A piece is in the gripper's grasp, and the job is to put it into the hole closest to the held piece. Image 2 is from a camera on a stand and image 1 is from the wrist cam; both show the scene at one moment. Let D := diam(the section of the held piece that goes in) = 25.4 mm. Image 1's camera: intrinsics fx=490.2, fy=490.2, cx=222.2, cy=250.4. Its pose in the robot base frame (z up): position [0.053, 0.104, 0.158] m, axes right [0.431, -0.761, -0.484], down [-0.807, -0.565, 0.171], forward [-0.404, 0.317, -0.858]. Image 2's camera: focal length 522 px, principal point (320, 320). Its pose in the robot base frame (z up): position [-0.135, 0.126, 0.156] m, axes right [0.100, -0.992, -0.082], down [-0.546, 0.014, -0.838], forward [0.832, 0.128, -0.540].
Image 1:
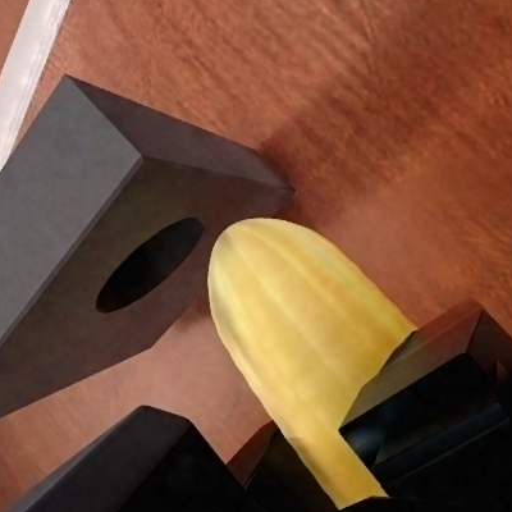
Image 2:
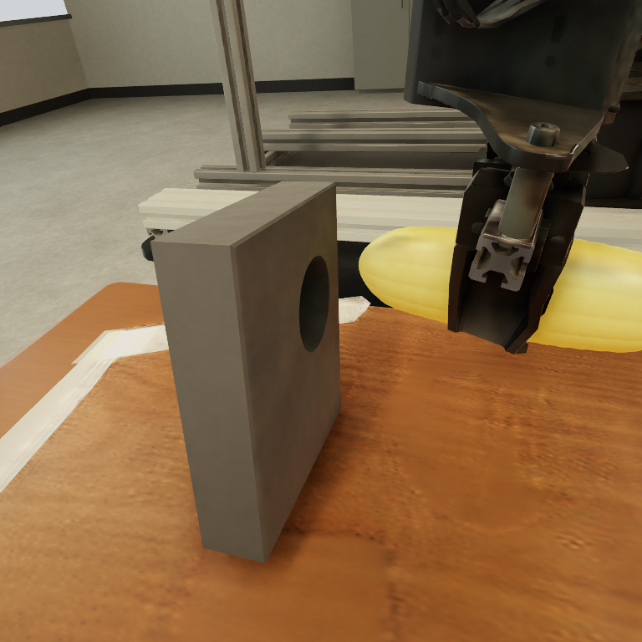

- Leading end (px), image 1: (226, 229)
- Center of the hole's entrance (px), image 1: (152, 266)
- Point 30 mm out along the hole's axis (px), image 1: (246, 372)
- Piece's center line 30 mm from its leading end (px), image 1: (335, 357)
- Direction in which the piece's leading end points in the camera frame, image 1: [-0.64, -0.76, 0.15]
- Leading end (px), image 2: (359, 261)
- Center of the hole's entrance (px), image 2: (315, 303)
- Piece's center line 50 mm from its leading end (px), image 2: (520, 285)
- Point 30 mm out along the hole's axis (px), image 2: (414, 312)
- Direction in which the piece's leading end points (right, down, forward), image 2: [-0.93, -0.18, 0.33]
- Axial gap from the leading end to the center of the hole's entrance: 9 mm
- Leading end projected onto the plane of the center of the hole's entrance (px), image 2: (333, 259)
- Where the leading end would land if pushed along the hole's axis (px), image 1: (194, 196)
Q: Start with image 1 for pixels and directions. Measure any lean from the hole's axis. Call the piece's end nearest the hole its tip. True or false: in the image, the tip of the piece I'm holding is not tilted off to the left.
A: True
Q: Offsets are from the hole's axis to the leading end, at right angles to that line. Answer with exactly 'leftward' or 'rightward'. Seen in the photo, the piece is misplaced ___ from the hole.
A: rightward
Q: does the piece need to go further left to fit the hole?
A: yes
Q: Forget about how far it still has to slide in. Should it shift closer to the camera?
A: No
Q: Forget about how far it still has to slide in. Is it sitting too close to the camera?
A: Yes
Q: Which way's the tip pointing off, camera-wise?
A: Toward the camera.
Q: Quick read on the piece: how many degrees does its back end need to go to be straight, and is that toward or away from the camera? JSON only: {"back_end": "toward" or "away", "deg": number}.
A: {"back_end": "toward", "deg": 5}
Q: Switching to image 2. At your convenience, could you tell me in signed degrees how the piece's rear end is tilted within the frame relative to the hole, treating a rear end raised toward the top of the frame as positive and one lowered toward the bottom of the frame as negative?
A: -5°
